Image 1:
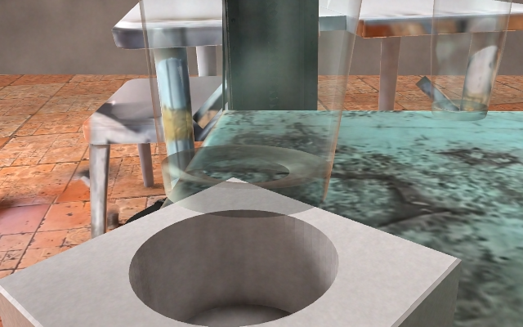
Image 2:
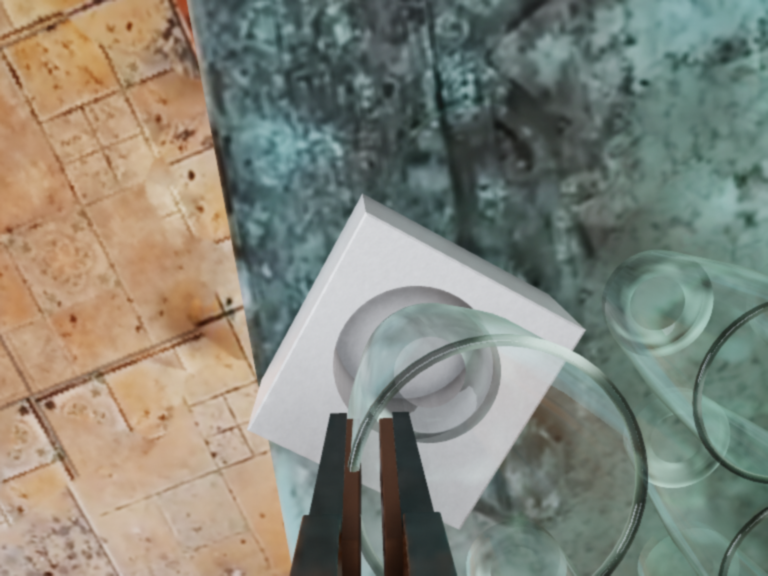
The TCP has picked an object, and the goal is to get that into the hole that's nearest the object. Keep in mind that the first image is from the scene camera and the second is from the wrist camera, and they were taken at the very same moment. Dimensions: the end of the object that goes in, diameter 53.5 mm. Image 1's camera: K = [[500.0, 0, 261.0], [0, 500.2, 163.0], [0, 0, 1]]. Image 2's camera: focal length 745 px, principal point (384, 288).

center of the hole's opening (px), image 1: (234, 257)
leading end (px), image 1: (246, 189)
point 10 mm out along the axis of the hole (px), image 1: (232, 226)
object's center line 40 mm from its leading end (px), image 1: (250, 43)
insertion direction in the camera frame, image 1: [0.03, 0.93, 0.37]
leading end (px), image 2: (427, 368)
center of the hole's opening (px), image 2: (414, 364)
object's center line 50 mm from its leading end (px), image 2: (453, 409)
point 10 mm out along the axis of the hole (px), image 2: (416, 374)
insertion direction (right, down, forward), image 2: [-0.05, -0.25, 0.97]
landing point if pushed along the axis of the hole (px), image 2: (421, 350)
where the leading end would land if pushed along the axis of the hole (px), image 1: (248, 248)
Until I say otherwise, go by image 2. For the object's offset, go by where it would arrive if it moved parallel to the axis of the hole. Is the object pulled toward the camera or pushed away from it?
pulled
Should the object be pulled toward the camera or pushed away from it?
pushed
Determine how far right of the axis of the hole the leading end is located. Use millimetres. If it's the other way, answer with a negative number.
+4
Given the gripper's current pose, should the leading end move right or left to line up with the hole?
left
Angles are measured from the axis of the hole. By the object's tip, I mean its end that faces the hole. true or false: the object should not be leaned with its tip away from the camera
true
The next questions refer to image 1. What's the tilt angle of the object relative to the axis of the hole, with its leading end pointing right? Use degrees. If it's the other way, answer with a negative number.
-4
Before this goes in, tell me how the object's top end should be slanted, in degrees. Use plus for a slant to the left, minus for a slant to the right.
+4°
